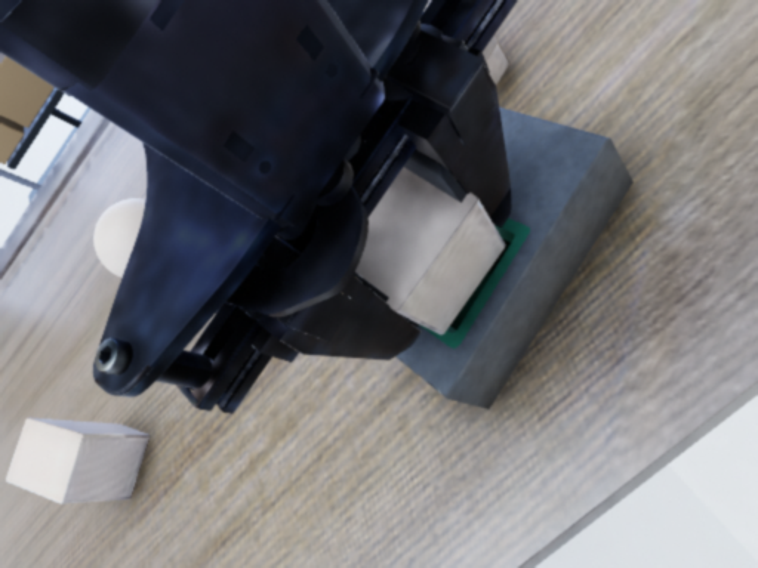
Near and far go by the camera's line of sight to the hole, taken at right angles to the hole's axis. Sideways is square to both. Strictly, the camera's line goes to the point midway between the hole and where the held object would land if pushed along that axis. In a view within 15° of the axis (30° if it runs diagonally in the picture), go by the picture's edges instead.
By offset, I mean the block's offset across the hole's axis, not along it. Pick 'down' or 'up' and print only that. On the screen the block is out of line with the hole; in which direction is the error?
down

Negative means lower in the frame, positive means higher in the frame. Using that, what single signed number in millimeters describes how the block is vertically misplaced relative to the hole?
-2.4 mm

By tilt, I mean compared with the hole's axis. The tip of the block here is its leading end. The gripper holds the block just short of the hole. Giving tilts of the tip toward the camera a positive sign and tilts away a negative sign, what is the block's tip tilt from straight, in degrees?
-11.3°

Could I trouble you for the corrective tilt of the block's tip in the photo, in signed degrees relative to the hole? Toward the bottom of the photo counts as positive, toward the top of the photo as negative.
-6.0°
